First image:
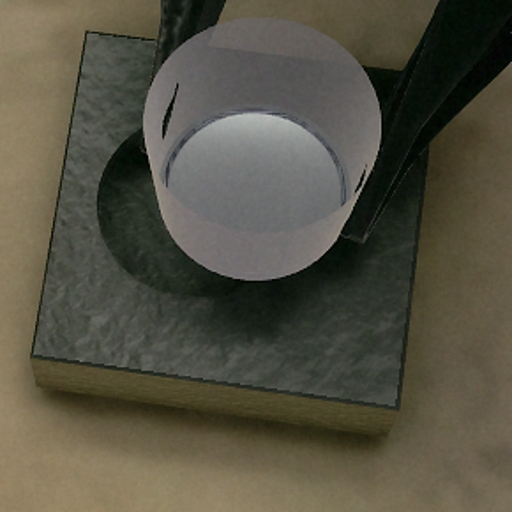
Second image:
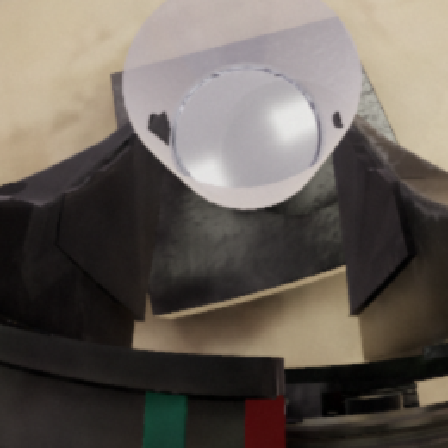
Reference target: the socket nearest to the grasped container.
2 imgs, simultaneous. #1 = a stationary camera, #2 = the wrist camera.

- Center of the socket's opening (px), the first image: [193, 204]
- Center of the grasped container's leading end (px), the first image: [253, 192]
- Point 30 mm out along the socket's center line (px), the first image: [195, 167]
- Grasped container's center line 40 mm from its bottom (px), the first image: [261, 132]
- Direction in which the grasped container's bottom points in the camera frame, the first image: [0.04, 0.35, 0.94]
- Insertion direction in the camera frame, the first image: [0.04, 0.30, 0.95]
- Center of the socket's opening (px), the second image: [292, 143]
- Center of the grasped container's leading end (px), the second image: [246, 133]
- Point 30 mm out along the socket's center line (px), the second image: [295, 108]
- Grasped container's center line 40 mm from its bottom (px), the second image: [242, 78]
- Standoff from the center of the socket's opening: 18.8 mm
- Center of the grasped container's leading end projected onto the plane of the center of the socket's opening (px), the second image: [249, 153]
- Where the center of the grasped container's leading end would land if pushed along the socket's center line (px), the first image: [250, 215]
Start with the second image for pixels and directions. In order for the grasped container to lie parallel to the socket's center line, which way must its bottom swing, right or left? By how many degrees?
Right, 1°
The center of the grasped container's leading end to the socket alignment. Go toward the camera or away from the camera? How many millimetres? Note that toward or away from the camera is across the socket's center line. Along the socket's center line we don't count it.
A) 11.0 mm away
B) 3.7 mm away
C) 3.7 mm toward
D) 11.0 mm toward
B
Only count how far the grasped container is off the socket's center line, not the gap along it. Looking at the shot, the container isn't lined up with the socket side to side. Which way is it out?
Left
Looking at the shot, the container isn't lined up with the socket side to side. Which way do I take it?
Right
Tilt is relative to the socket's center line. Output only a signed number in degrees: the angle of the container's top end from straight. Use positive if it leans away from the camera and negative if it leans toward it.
-3
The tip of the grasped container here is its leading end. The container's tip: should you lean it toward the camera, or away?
toward
